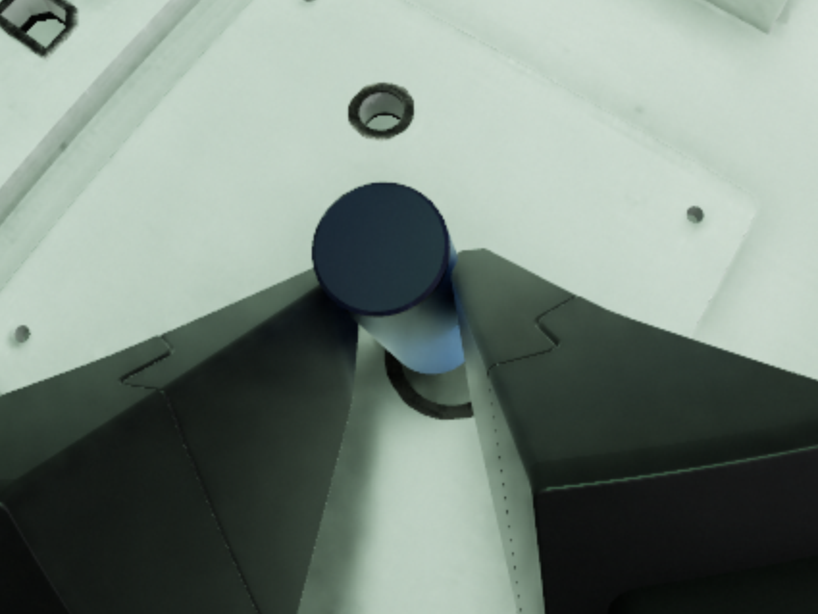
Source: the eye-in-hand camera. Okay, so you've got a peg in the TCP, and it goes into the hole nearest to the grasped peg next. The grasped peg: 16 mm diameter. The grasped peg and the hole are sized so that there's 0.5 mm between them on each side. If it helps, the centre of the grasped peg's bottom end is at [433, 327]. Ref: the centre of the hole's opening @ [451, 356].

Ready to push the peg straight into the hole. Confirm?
Not yet. Swing the peg's back end 6° right and 4° up in the image, pivoting on its leading end. Move the peg 3 mm right and 4 mm down in the image. Then push it straight in.
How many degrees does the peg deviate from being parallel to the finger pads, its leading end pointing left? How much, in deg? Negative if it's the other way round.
0
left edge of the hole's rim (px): [400, 356]
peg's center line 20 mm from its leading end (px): [416, 301]
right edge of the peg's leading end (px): [481, 325]
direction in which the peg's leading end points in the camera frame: [0.13, 0.39, 0.91]
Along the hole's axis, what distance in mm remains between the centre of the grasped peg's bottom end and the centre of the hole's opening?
Can't tell exactly from nearly end-on: roughly 0 to 13 mm. A look from the side would help.
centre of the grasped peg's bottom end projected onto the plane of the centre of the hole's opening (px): [433, 333]
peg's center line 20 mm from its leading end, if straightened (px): [431, 291]
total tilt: 8°
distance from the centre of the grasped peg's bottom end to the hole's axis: 5 mm
